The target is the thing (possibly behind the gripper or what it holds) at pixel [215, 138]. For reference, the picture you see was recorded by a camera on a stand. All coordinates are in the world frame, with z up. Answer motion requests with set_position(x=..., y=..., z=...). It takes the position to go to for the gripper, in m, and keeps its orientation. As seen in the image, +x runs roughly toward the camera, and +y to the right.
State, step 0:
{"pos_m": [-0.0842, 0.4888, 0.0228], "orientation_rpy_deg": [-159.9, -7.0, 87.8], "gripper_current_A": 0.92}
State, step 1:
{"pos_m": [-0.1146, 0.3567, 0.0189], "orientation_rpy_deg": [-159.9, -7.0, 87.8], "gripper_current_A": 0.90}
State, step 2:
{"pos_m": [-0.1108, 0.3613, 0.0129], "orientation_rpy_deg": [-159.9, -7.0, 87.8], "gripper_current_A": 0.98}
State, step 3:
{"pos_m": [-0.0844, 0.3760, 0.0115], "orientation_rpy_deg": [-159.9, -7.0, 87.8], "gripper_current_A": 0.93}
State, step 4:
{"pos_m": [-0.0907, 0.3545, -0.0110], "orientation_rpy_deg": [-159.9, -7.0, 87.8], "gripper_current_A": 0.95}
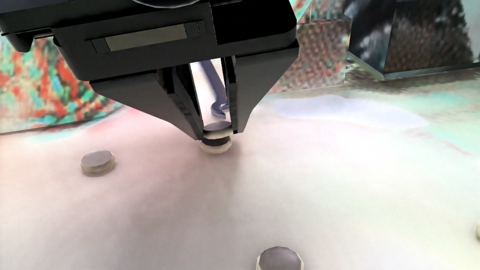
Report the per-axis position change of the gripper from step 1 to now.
[0.0239, -0.0022, -0.0299]
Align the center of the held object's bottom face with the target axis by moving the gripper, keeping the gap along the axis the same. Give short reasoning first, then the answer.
Now at [-0.0907, 0.3545, -0.0110]
Move by [-0.0019, -0.0016, 0.0000]
x: -0.0907 - 0.0019 = -0.0926
y: 0.3545 - 0.0016 = 0.3529
z: -0.0110 + 0.0000 = -0.0110
=> set_position(x=-0.0926, y=0.3529, z=-0.0110)
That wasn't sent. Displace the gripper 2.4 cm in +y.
set_position(x=-0.0907, y=0.3785, z=-0.0110)
